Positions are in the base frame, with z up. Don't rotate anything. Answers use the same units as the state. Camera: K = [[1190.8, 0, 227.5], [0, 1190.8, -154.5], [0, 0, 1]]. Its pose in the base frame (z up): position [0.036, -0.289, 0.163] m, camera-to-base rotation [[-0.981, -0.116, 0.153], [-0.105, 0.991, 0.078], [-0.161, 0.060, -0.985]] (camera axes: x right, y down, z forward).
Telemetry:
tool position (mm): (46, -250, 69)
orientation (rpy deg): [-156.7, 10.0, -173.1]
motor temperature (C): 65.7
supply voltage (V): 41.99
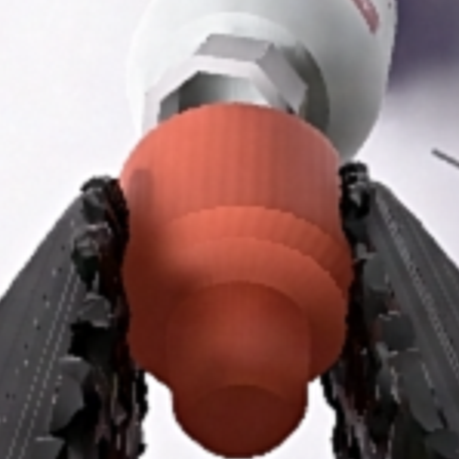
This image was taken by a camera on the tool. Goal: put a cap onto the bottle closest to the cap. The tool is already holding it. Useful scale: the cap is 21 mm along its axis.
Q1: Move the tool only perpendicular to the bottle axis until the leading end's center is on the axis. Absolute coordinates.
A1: (49, -252, 69)
